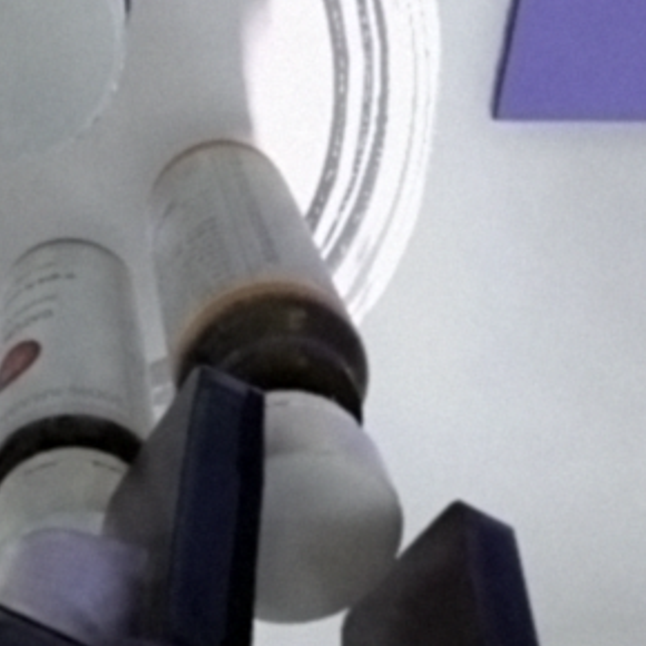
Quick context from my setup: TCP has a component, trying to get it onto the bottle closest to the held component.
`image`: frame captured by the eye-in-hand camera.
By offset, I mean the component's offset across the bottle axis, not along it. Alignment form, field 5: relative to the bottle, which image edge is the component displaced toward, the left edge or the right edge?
Left edge

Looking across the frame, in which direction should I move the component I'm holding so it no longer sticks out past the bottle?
To the right.
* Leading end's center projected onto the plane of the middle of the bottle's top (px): (266, 434)
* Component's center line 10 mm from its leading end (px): (293, 523)
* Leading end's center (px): (277, 475)
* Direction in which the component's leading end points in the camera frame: [-0.06, -0.53, 0.85]
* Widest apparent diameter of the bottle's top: 159 px
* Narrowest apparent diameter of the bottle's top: 131 px

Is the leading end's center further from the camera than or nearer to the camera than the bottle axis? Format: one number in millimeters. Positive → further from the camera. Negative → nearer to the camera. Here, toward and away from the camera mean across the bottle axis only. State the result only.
0.1
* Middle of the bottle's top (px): (285, 428)
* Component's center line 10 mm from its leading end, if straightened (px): (293, 529)

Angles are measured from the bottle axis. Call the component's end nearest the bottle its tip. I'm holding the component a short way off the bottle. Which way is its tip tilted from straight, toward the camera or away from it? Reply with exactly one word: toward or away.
away

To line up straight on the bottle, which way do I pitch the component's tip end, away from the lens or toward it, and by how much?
Toward the lens, 4°
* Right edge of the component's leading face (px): (369, 446)
